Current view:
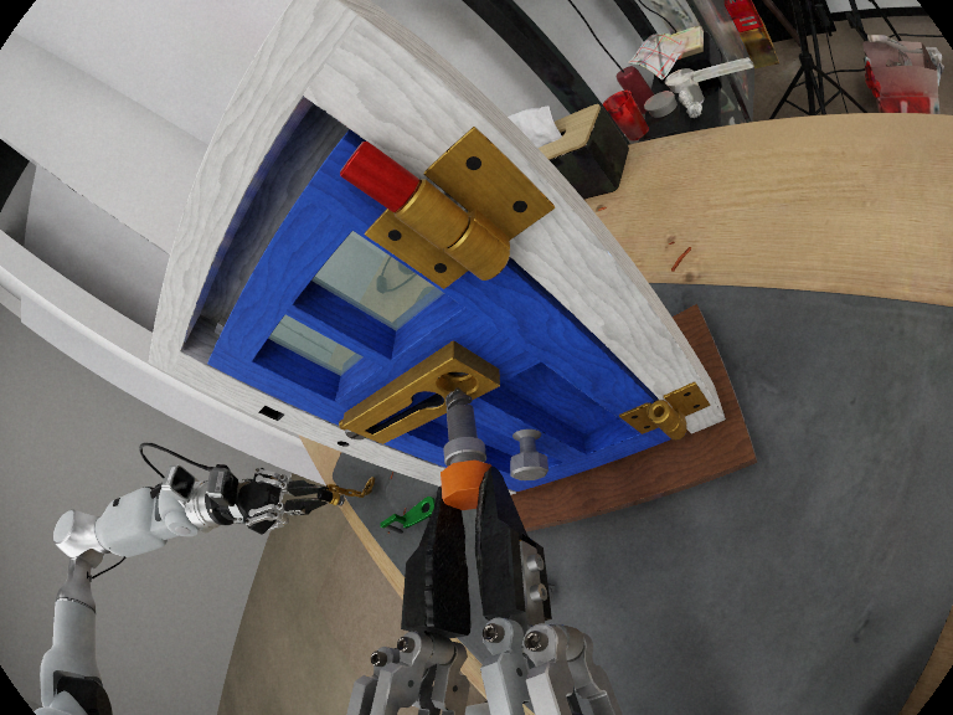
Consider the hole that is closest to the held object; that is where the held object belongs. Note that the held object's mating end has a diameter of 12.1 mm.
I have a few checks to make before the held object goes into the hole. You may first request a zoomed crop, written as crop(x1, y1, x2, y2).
crop(380, 340, 510, 470)
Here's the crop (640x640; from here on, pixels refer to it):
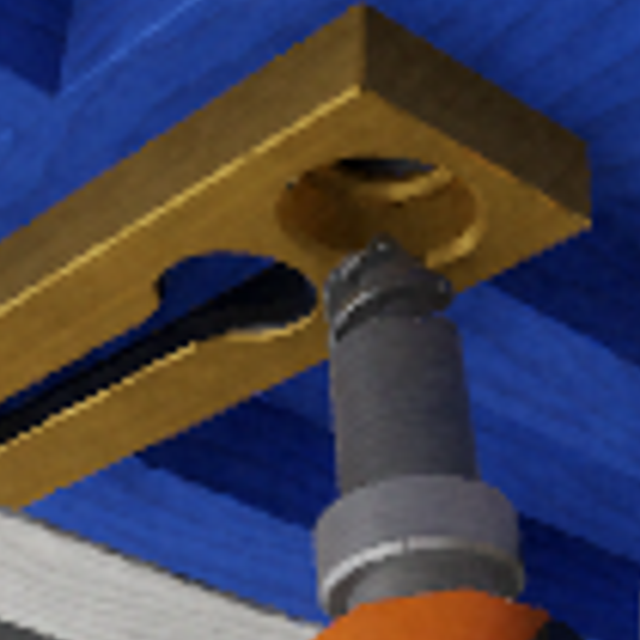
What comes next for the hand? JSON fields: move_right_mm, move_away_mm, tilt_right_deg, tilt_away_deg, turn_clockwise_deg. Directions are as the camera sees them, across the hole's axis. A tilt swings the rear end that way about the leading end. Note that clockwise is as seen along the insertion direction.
{"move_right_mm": -0.2, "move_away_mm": -1.9, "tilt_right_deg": -6, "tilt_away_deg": 7, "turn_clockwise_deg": 0}
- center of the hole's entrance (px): (381, 213)
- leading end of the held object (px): (382, 238)
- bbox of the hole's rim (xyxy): [286, 158, 476, 263]
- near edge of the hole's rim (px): (383, 158)
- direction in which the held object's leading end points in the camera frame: [-0.12, -0.72, 0.69]
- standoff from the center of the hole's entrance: 1.5 mm
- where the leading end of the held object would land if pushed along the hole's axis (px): (383, 224)
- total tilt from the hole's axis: 9.4 deg
